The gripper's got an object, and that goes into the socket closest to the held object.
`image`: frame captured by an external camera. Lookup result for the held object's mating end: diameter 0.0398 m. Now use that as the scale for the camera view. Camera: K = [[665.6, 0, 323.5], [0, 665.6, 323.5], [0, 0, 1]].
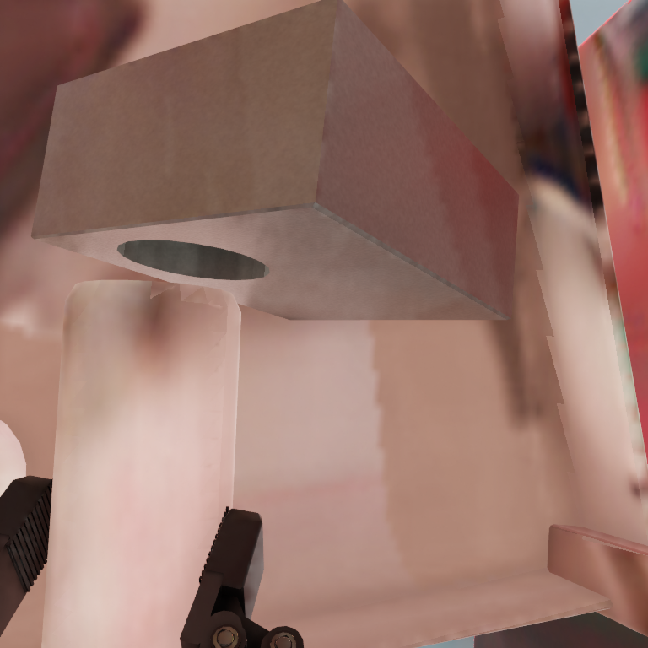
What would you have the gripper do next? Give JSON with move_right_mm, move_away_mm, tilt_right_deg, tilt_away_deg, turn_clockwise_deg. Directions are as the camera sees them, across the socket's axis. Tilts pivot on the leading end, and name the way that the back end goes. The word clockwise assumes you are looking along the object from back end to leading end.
{"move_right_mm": 8.3, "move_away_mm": 20.9, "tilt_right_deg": -5, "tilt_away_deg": -3, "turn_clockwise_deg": 0}
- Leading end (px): (156, 291)
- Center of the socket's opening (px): (195, 262)
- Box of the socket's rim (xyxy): [117, 240, 269, 280]
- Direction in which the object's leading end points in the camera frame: [0.03, -1.00, 0.08]
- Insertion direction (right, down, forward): [0.10, -0.98, 0.15]
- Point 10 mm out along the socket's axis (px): (190, 298)
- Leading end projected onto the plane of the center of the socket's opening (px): (164, 237)
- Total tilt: 6 deg
